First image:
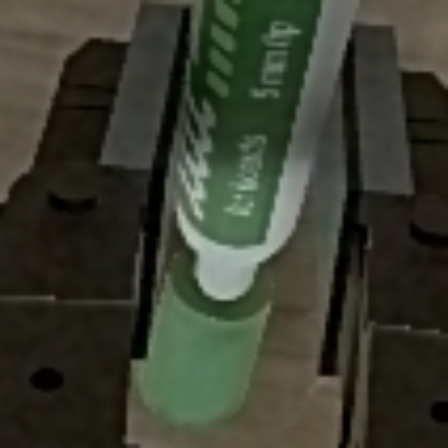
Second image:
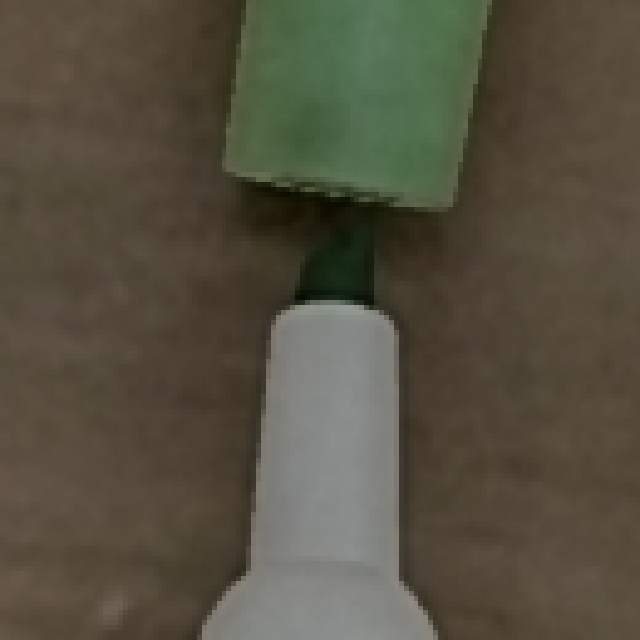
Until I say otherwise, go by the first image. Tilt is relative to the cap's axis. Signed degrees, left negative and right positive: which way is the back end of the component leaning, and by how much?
-3°
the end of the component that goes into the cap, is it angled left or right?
right
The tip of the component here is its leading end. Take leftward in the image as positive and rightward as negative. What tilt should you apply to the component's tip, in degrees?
3°
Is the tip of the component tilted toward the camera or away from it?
away
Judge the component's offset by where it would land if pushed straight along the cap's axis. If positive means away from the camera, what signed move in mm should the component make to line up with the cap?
+5.5 mm
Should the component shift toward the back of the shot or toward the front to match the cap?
Toward the back
